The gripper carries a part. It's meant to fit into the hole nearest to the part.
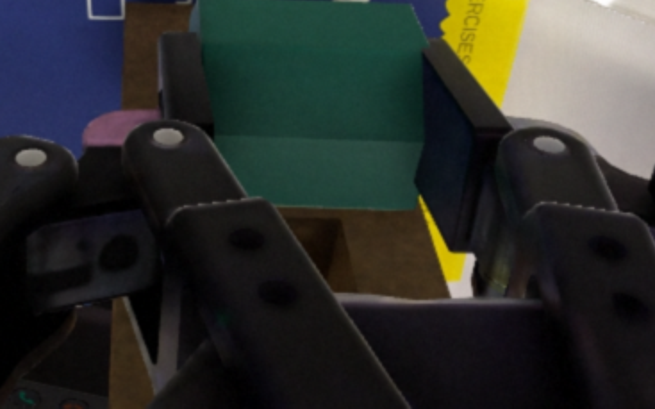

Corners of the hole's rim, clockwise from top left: (155, 212), (341, 218), (376, 371), (156, 364)
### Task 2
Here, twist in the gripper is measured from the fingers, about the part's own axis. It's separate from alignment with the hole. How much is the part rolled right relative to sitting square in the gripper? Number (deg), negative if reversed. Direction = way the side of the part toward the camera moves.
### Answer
0
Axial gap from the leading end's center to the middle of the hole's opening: 22.2 mm
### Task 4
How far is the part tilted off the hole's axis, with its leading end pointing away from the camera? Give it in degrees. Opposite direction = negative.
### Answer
-1
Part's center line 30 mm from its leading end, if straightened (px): (303, 59)
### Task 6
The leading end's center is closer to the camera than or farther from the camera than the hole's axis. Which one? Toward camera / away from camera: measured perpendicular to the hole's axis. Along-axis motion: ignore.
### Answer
Farther
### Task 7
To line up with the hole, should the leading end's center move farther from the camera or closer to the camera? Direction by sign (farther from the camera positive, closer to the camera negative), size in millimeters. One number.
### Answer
-9.3
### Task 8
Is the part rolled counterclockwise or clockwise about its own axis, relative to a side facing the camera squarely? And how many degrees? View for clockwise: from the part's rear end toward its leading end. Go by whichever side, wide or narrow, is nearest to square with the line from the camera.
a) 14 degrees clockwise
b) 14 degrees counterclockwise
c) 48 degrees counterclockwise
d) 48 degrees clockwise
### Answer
b
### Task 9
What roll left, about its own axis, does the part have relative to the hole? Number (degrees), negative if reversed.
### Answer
-1
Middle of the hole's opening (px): (256, 285)
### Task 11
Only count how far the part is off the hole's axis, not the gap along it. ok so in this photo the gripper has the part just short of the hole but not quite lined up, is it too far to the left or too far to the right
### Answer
too far to the right
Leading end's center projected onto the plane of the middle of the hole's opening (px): (270, 254)
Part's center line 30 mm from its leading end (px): (305, 57)
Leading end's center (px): (282, 179)
